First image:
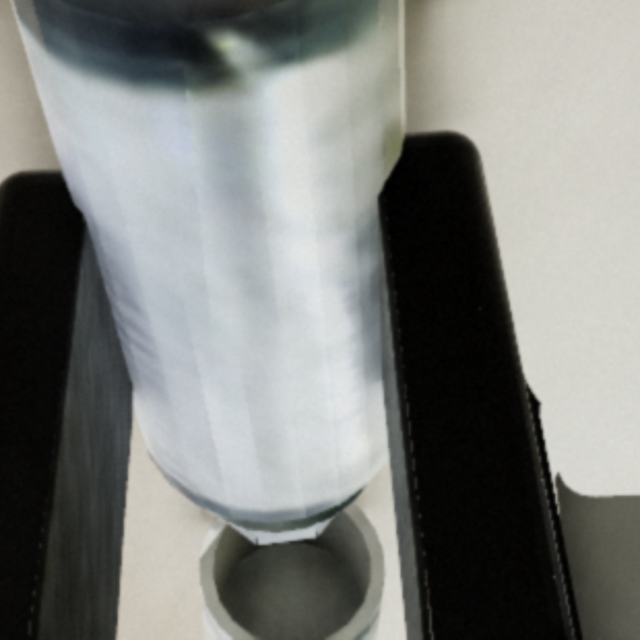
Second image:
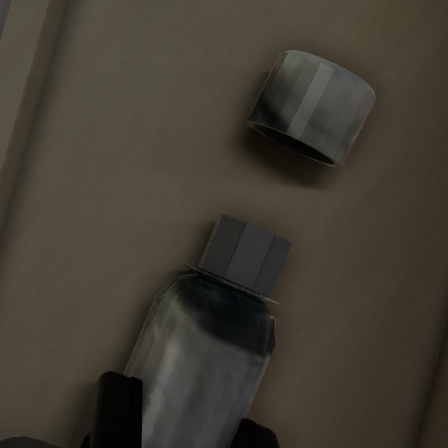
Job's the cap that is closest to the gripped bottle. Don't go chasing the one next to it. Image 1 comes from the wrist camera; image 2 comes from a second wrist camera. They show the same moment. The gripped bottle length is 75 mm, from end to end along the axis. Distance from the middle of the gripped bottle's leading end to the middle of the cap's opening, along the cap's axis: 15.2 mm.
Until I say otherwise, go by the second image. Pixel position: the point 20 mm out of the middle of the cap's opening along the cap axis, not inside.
[239, 252]

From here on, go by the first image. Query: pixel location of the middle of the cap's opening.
[291, 566]

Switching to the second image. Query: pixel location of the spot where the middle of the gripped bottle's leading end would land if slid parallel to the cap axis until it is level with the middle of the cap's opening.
[296, 147]

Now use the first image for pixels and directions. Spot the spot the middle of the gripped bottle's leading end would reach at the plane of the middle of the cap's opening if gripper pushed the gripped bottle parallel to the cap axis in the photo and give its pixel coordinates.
[279, 546]

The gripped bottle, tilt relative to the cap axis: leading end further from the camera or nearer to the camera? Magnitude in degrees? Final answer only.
Further, 1°

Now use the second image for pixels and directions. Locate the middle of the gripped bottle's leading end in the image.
[255, 228]

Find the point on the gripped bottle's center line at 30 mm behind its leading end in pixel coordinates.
[187, 392]

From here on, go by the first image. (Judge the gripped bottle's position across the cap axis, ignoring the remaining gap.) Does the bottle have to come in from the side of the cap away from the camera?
Yes

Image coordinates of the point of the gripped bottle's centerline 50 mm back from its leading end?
[224, 128]

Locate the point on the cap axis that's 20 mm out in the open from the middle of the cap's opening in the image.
[293, 468]

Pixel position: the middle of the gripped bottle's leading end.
[279, 472]

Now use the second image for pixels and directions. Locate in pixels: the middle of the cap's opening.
[293, 144]

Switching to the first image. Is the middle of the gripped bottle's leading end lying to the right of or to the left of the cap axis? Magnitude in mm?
Left, 1 mm

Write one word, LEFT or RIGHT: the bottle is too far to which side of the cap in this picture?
LEFT

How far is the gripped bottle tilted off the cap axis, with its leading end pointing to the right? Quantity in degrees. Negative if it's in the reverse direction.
4

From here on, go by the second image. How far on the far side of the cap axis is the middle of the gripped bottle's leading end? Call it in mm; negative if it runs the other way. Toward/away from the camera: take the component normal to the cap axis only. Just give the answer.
2

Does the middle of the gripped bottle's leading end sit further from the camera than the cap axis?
Yes
